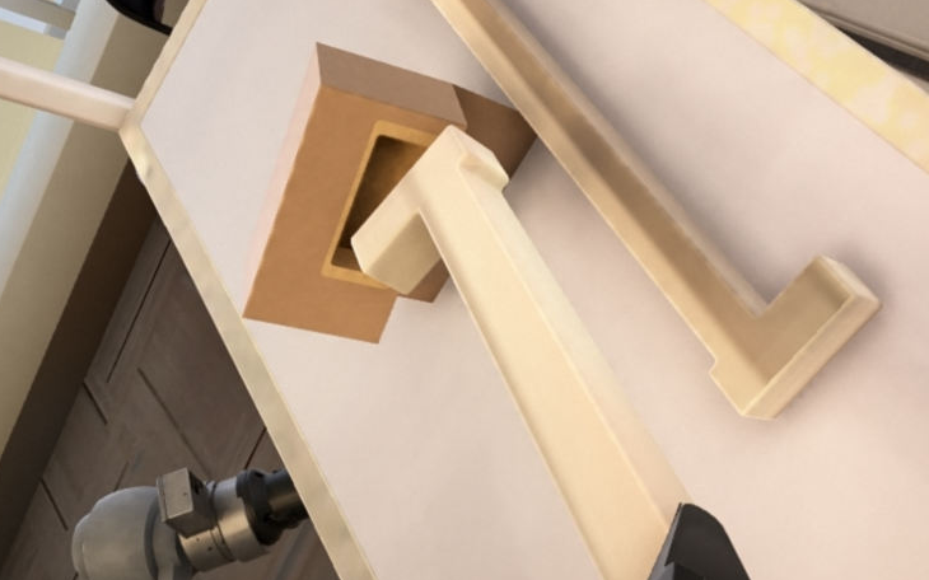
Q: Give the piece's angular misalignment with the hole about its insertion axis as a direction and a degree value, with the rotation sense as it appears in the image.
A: clockwise 20 deg

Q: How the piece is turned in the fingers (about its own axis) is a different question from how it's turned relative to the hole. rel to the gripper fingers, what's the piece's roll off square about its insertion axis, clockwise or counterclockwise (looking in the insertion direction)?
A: clockwise

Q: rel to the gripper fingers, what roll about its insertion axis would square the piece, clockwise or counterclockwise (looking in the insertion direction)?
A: counterclockwise

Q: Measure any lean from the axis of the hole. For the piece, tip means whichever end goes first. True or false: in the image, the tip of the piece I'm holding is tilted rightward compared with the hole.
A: False

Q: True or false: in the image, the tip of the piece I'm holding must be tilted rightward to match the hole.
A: True

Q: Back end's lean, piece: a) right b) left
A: a

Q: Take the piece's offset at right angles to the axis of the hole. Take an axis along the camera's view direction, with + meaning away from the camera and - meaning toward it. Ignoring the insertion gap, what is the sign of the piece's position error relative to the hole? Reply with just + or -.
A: -

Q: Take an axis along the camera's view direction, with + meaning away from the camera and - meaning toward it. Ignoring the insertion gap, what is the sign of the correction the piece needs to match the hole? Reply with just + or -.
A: +

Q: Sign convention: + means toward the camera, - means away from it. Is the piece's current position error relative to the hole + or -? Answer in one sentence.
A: The error is +.

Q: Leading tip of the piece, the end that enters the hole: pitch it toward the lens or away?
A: Away

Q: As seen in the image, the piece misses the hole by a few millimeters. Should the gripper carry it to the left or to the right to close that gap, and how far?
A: To the left, 10.7 mm

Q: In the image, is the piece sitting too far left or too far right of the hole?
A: Right
